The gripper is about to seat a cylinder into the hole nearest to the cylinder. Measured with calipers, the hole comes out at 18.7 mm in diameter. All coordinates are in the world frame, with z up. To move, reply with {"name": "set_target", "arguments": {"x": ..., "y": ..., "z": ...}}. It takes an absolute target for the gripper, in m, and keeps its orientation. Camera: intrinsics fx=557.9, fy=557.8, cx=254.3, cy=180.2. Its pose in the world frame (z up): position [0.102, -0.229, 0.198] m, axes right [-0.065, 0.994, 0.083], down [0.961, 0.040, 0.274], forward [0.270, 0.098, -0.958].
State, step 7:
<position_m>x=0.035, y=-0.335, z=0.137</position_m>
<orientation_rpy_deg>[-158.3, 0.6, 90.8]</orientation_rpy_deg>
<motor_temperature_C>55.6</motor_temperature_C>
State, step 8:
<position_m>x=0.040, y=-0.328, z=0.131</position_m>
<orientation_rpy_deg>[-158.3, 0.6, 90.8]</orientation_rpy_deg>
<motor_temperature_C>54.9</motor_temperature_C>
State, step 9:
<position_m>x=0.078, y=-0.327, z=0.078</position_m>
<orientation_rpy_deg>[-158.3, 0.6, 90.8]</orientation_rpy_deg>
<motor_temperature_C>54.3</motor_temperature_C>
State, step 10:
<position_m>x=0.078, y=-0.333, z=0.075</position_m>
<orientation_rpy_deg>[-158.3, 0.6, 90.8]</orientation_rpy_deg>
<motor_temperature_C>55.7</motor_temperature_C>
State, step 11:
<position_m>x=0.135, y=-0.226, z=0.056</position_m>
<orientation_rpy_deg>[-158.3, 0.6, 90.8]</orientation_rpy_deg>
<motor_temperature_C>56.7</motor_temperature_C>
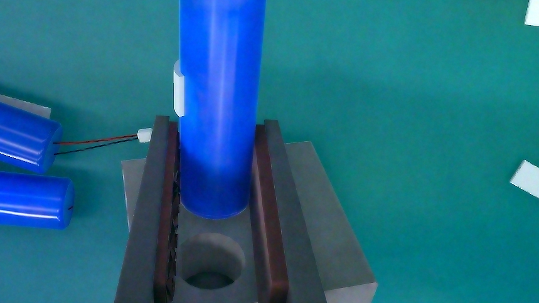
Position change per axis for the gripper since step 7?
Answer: x=0.100, y=0.109, z=-0.081

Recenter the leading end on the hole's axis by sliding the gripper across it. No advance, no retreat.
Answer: {"name": "set_target", "arguments": {"x": 0.140, "y": -0.227, "z": 0.064}}
